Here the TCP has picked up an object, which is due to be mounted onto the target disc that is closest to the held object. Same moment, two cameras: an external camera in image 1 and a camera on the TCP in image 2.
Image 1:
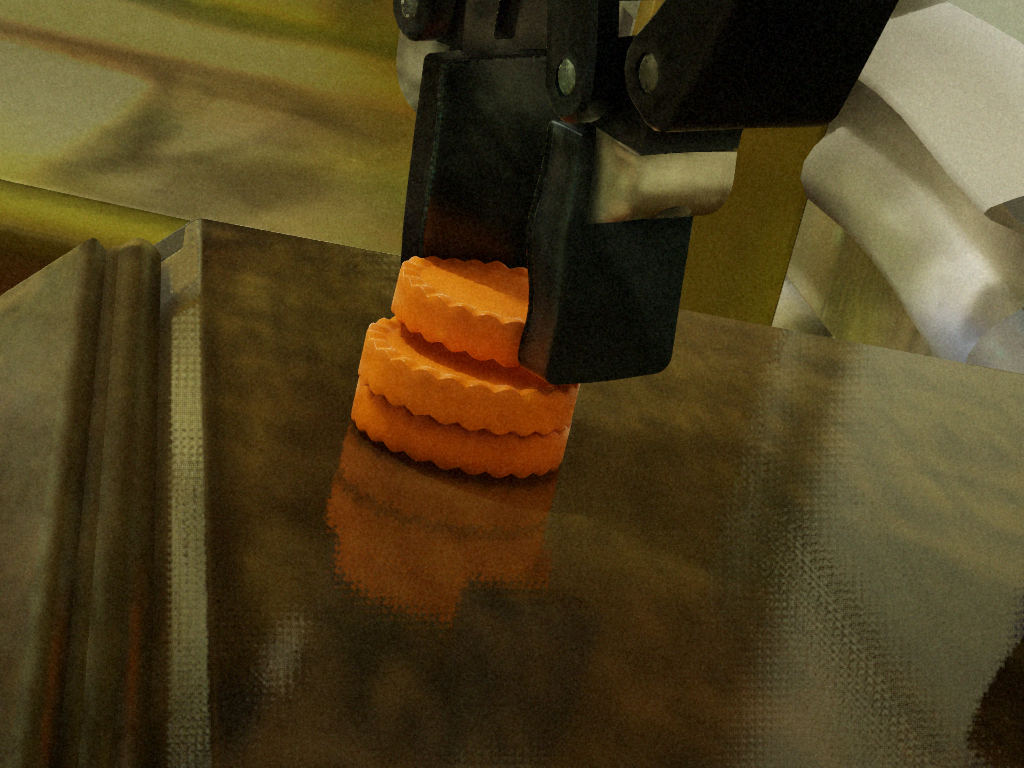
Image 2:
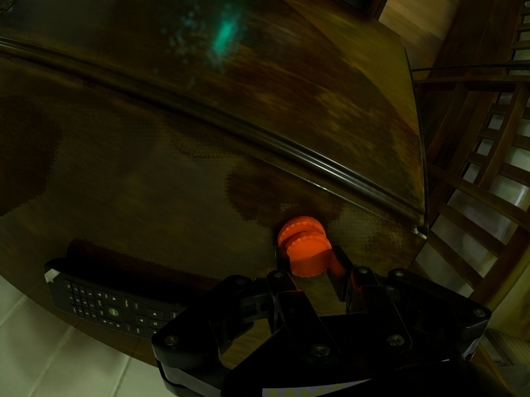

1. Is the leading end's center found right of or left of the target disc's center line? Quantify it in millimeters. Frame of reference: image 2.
right, 1.6 mm
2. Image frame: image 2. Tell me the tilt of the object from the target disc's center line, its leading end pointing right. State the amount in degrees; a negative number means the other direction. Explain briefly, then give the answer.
Leading end at (307, 252)
10 mm back along its center line: (309, 260)
If it were straight, that would be at (310, 260)
The difference has a component of 0.3 px left
At about 1.6 px/mm, that's 0.3 / 1.6 = 0.2 mm
Its back end leans asin(0.2 / 10) = 1° that way, so its leading end points right
=> 1
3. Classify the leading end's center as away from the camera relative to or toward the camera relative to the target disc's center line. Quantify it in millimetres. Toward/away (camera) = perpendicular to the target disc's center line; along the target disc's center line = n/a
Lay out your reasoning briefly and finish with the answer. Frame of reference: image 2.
Image 2: leading end at (307, 252), target disc at (302, 244)
Image 1: leading end at (496, 334), target disc at (475, 351)
Let g be the gap along the axis, d the offset away from image 2's camera, and s the offset to the right in image 2
s ≈ 1.6 mm
In image 2 it looks 6.1 mm out along the axis: 0.51 g + 0.86 d - 0.01 s = 6.1
In image 1 it looks 3.1 mm out along the axis: 0.96 g + 0.22 d + 0.17 s = 3.1
Solving: g = 1.5 mm, d = 6.2 mm
=> away, 6.2 mm
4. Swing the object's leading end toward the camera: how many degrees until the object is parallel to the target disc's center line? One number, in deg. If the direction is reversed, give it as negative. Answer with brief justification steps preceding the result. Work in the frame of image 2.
Leading end at (307, 252)
10 mm back along its center line: (309, 260)
If it were straight, that would be at (310, 260)
The difference has a component of 0.2 px away from the camera
At about 1.3 px/mm, that's 0.2 / 1.3 = 0.2 mm
Its back end leans asin(0.2 / 10) = 1° that way, so its leading end points toward the camera
=> -1
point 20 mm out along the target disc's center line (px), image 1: (505, 220)
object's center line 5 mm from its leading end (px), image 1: (504, 302)
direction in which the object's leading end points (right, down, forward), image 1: [-0.24, 0.93, 0.28]
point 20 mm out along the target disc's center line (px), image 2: (307, 260)
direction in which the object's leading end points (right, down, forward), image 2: [0.00, -0.35, 0.94]
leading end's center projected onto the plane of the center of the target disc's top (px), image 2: (307, 251)
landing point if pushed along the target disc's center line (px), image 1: (493, 344)
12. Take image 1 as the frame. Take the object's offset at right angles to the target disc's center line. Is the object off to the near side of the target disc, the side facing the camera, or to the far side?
far
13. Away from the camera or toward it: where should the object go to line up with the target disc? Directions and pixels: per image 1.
Toward it
